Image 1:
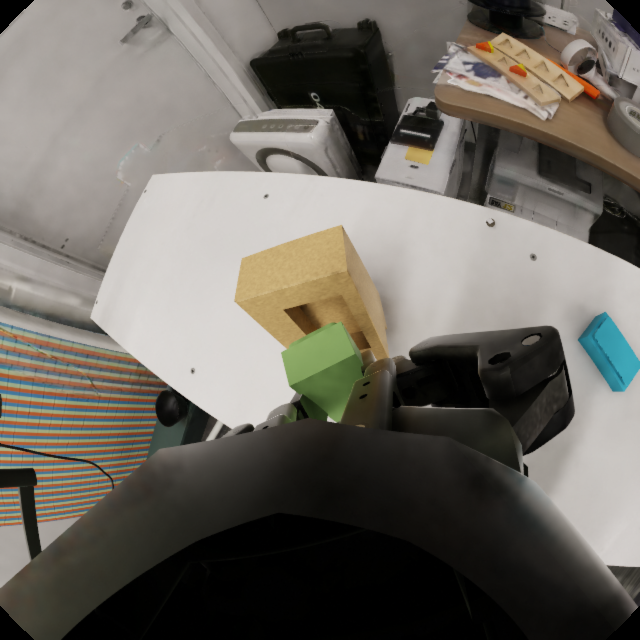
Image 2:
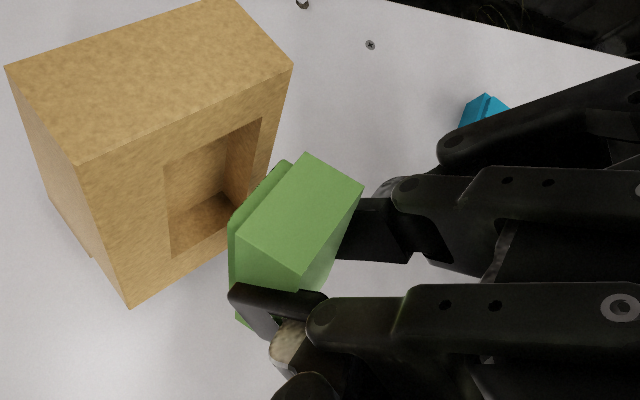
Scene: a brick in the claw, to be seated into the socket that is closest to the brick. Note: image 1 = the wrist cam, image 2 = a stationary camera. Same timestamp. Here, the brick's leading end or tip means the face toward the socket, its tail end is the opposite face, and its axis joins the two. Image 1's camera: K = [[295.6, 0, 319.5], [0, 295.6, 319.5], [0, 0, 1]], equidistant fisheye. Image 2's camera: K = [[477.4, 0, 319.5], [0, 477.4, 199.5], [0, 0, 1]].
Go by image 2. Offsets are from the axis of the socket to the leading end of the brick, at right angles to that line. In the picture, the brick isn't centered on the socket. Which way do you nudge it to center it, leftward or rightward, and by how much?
Leftward, 2.5 mm

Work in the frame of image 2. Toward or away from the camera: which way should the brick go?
Away from the camera

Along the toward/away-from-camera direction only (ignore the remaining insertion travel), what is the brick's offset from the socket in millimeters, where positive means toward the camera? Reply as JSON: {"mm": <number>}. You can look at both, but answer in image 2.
{"mm": 4.5}

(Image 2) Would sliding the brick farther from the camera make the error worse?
No

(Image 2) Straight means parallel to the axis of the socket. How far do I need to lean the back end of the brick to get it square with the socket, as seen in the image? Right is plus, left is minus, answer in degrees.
-18°
